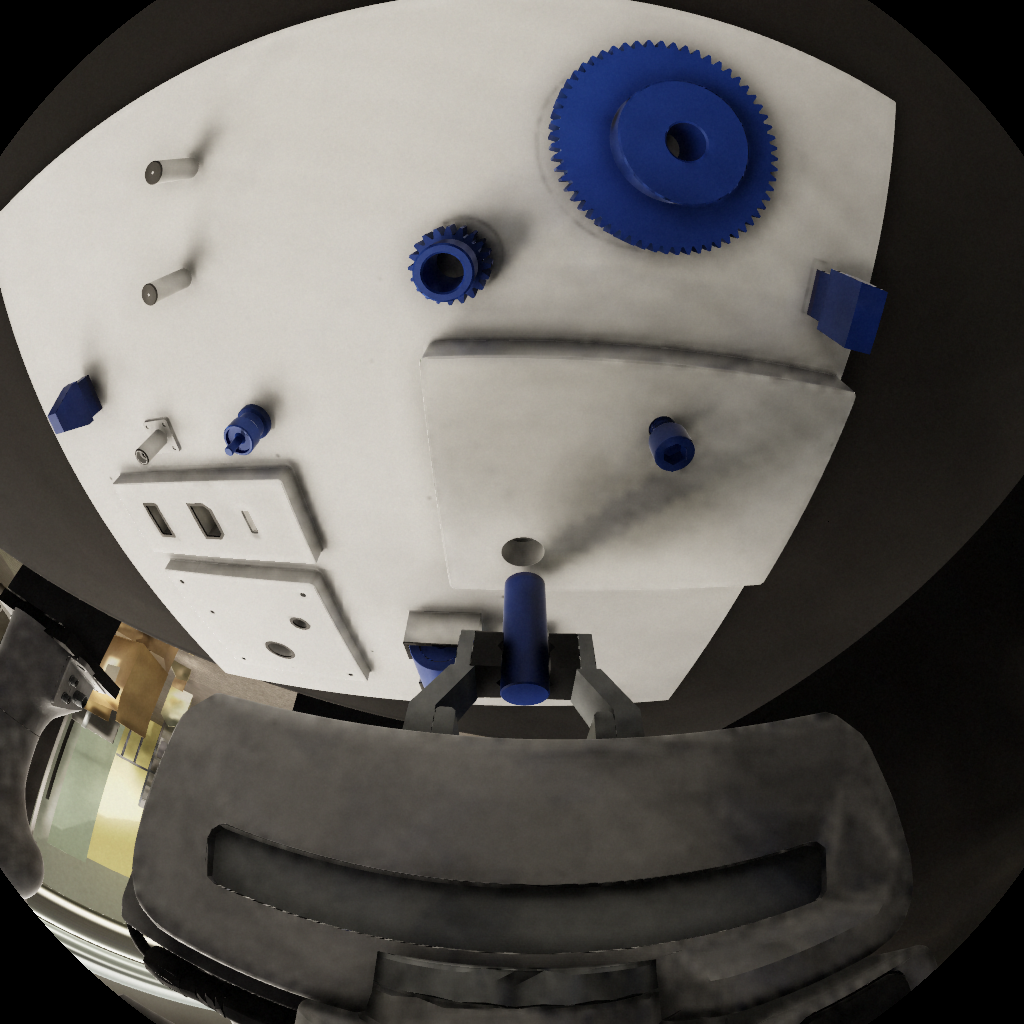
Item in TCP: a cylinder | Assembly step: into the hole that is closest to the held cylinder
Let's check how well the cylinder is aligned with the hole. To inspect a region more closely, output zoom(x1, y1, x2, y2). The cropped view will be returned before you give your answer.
zoom(400, 470, 640, 710)
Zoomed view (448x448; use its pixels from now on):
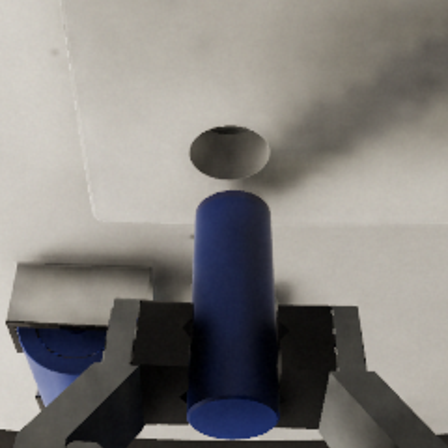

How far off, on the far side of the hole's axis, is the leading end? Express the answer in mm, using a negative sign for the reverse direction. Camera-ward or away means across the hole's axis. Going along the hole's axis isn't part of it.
10.3

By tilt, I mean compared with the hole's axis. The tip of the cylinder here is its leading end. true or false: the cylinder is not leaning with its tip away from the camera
false
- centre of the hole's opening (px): [229, 154]
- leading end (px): [233, 215]
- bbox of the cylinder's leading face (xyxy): [195, 188, 270, 240]
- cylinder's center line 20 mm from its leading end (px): [233, 288]
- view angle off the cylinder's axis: 47 degrees
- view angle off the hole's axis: 47 degrees
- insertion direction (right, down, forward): [0.02, -0.67, 0.74]
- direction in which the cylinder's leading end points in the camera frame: [0.02, -0.60, 0.80]

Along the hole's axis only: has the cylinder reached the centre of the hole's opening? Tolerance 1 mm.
no
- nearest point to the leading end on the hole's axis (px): [229, 184]
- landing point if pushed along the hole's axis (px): [232, 185]
